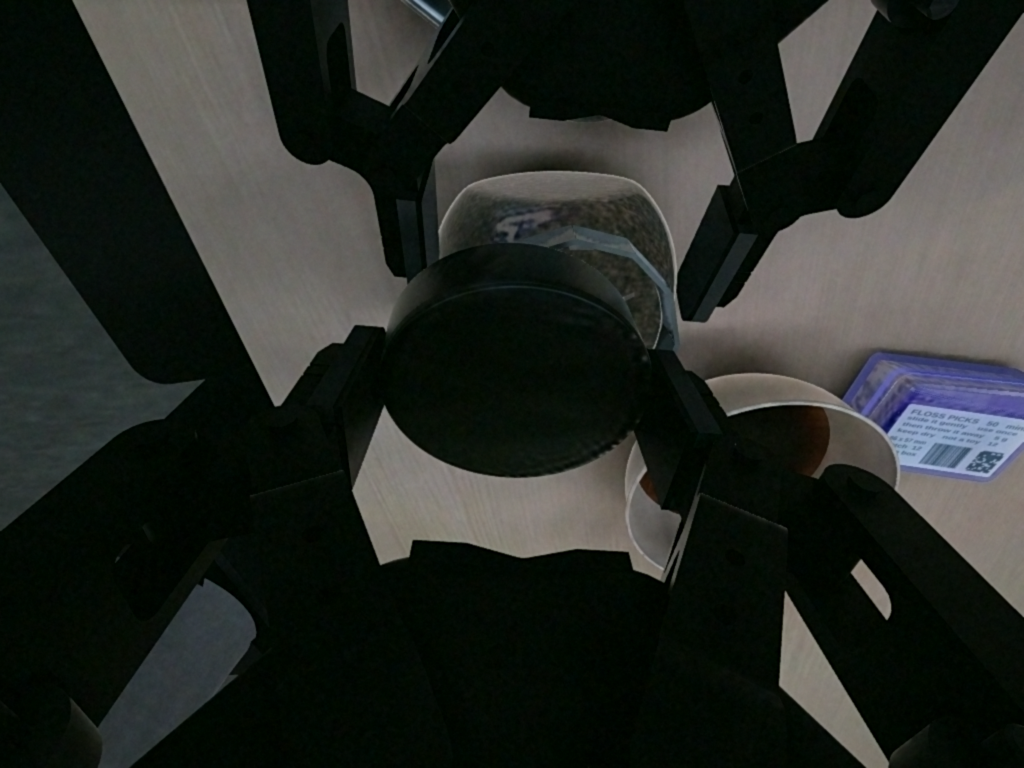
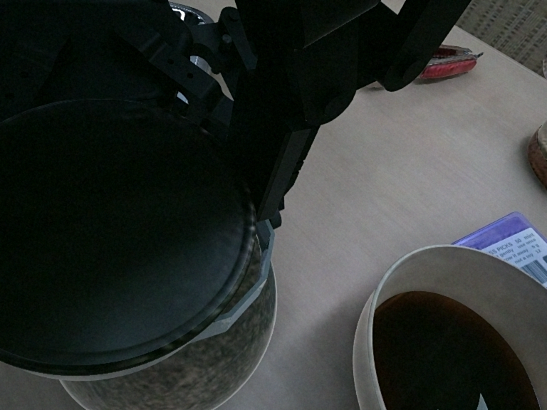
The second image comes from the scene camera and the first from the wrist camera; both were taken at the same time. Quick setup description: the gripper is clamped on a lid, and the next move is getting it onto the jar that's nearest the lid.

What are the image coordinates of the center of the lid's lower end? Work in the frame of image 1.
(511,356)

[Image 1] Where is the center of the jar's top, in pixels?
(572,346)

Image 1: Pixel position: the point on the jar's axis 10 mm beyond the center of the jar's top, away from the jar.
(575,363)

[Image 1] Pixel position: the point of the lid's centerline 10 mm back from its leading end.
(510,380)

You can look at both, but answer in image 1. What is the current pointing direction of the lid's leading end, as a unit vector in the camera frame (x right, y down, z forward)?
[0.02, -0.68, 0.73]

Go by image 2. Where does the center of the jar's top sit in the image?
(178,231)

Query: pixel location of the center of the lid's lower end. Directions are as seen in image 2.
(115,238)

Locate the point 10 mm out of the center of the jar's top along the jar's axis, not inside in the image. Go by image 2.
(178,213)

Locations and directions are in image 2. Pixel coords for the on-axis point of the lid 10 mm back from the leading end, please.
(111,223)

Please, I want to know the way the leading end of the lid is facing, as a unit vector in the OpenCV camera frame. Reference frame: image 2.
[-0.32, 0.45, 0.84]

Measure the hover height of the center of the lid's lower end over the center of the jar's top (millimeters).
7.8

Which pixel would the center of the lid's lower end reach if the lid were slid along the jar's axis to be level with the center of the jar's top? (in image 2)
(119,252)

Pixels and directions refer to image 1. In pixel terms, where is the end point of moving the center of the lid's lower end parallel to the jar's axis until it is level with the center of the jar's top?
(511,342)

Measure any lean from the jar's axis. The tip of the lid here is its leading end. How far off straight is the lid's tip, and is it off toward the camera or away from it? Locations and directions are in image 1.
10°, toward the camera

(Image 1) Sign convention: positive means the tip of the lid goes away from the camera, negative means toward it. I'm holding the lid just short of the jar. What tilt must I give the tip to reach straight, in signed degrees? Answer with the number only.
10

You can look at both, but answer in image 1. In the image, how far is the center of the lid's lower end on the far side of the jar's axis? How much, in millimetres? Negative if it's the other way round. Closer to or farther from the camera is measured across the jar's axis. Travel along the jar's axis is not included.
-2.5
